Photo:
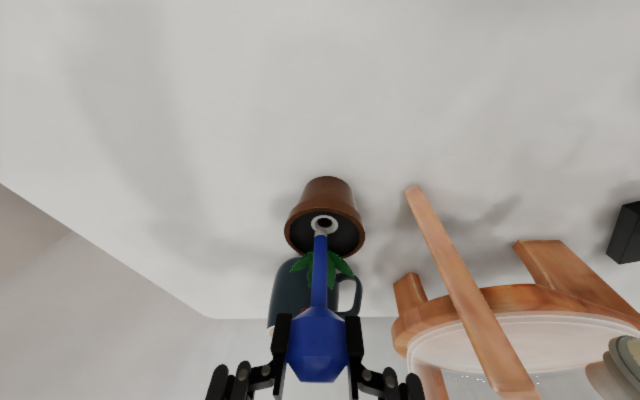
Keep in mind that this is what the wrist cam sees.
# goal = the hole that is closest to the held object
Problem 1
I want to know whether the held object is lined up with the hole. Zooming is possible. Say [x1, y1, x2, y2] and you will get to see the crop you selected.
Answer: [270, 180, 370, 280]
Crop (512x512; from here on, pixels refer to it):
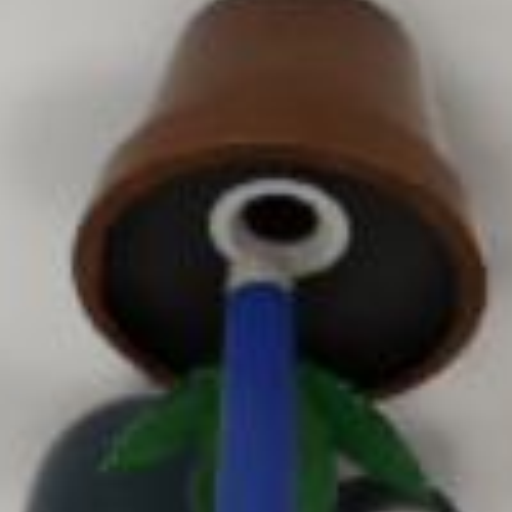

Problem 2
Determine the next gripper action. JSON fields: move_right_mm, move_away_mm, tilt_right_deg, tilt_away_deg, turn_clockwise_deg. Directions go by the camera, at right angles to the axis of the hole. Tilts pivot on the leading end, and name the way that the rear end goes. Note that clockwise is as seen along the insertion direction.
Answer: {"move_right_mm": 2.2, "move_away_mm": -5.0, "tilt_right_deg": -4, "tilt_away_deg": -5, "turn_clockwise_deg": 0}

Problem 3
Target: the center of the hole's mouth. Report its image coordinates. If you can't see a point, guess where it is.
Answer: (279, 230)

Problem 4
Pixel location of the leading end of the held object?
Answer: (261, 263)

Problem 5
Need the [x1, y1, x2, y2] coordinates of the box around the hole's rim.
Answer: [232, 196, 326, 262]

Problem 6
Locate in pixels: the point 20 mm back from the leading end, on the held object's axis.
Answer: (258, 376)

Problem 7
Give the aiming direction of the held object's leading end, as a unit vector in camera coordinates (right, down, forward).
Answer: [0.03, -0.70, 0.71]

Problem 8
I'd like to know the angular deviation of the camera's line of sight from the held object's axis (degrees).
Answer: 54

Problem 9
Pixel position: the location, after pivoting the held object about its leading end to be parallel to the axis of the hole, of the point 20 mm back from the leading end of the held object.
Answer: (249, 369)

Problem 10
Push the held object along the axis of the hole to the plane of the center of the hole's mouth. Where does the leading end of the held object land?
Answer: (262, 250)

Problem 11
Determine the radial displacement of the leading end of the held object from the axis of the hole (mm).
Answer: 5
